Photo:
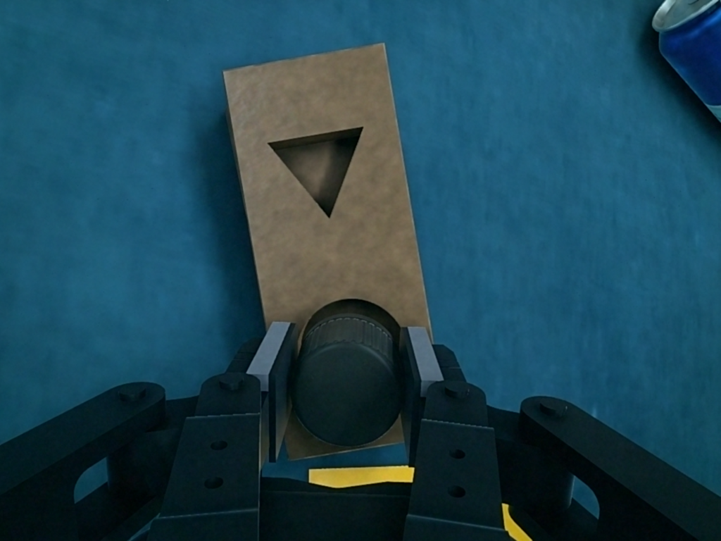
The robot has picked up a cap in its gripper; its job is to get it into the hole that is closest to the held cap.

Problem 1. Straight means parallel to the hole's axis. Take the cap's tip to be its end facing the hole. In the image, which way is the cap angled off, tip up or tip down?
Tip up
